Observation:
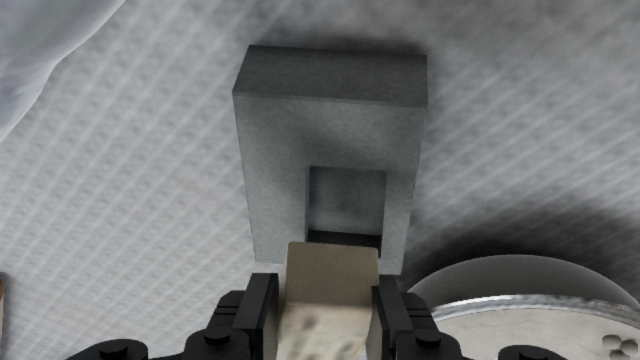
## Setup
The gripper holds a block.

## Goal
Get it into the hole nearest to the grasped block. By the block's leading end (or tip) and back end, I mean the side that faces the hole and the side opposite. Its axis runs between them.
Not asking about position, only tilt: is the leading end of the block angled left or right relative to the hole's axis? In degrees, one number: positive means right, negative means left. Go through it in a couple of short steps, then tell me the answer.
Leading end at [322, 280]
10 mm back along its center line: [321, 313]
If it were straight, that would be at [318, 310]
The difference has a component of 3.7 px right
At about 3.64 px/mm, that's 3.7 / 3.64 = 1.0 mm
Its back end leans asin(1.0 / 10) = 6° that way, so its leading end points left
Final answer: -6
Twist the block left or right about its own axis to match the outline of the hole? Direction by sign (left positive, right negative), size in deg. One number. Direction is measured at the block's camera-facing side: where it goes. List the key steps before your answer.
Across its leading end, its midline runs from [277, 276] to [366, 284]
Matched to the hole, that would run from [277, 279] to [366, 280]
So it's rolled about 8° right
Final answer: 8
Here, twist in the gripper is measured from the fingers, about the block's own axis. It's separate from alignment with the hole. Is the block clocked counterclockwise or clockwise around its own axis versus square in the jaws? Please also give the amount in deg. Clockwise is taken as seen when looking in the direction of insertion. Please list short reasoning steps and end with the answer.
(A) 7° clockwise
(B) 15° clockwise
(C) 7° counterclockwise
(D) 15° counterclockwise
Across its leading end, its midline runs from [277, 276] to [366, 284]
Square in the fingers, that would run from [277, 279] to [366, 281]
So it's rolled about 7° clockwise
Final answer: A
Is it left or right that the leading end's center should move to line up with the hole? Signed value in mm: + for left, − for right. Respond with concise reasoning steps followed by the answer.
Leading end at [322, 280], hole at [343, 215]
Gap along the axis ≈ 28.0 mm
Pushed straight in, it lands at [332, 208]
Its miss has a component of 12.4 px left
Scale that way ≈ 3.11 px/mm
Offset = 12.4 / 3.11 = 4.0 mm
Final answer: -4.0
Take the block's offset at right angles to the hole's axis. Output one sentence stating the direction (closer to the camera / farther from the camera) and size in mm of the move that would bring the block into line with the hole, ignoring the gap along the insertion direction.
Move it 2.7 mm farther from the camera.
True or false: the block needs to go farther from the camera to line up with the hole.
True
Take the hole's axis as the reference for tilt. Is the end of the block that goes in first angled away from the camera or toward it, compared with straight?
toward
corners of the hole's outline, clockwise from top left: [301, 164], [390, 170], [380, 259], [304, 252]
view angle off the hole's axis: 49°
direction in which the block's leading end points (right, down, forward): [0.02, -0.80, 0.60]
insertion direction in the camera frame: [0.12, -0.70, 0.70]
